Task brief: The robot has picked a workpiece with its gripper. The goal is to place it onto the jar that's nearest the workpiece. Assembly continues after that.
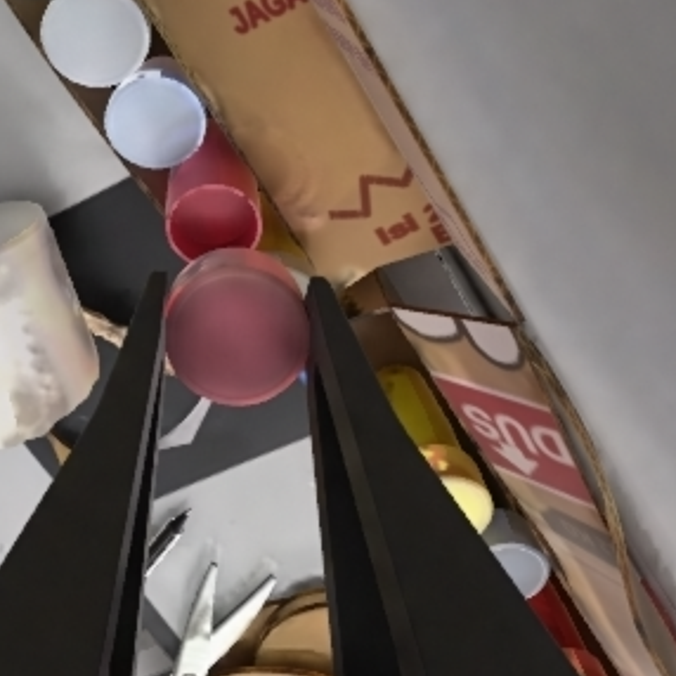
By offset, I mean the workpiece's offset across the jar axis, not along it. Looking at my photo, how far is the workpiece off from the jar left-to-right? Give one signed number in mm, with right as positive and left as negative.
+3.9 mm
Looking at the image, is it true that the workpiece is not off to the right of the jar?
No
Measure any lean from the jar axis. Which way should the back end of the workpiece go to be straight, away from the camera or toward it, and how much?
Away from the camera, 11 degrees.
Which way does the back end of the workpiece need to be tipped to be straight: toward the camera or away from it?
The back end needs to be tipped away from the camera.
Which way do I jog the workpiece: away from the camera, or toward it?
toward
